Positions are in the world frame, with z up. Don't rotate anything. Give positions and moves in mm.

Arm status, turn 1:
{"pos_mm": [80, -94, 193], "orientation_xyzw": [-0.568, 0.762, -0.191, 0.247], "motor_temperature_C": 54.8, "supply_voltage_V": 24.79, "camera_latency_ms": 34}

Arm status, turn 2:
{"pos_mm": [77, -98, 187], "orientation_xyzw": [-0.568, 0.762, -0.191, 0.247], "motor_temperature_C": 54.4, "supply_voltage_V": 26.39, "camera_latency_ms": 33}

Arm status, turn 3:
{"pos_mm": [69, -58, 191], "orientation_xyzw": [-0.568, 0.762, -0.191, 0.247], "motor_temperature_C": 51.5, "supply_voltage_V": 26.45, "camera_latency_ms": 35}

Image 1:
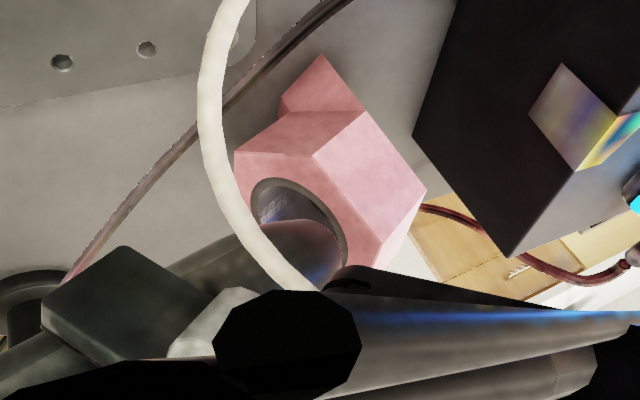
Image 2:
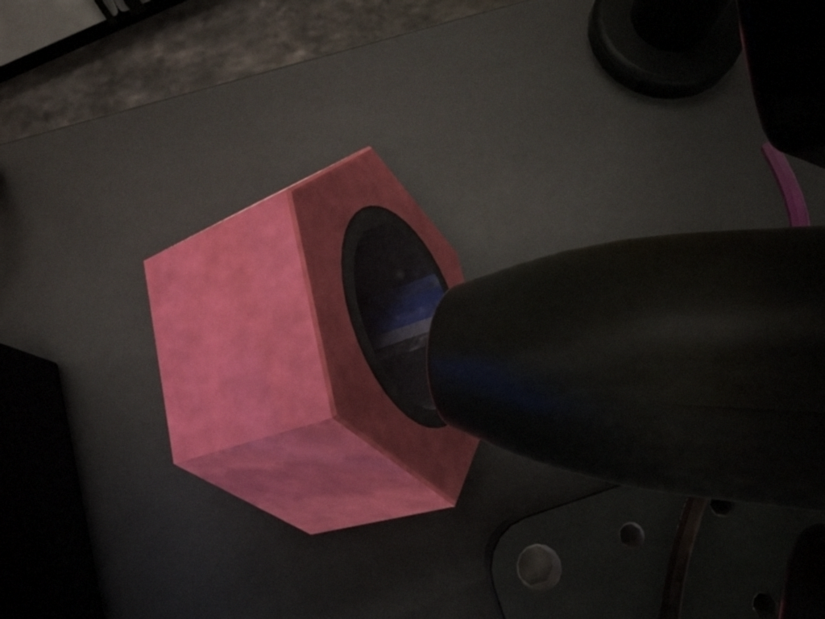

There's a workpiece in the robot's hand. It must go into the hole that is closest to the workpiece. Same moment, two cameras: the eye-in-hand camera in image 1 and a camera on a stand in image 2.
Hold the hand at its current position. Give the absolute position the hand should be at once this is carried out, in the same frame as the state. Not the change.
[69, -58, 191]
